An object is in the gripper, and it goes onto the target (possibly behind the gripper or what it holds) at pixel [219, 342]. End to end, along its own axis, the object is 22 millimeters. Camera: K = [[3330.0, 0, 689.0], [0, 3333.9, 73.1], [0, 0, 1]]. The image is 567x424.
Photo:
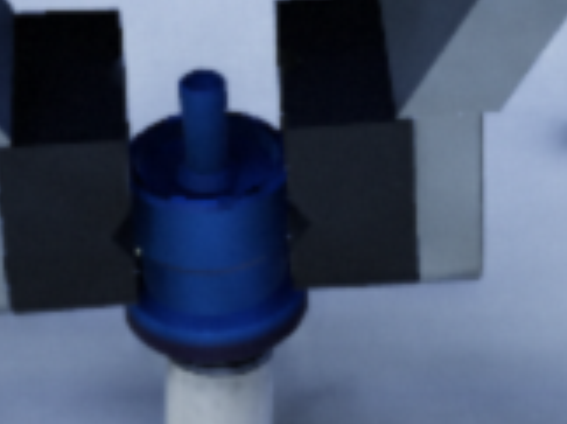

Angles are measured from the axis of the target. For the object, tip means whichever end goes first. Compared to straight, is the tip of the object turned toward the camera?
No
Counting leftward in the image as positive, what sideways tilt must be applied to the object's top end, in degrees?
-3°
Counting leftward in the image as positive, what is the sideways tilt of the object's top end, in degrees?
3°
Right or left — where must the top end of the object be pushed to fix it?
It must be pushed to the right.
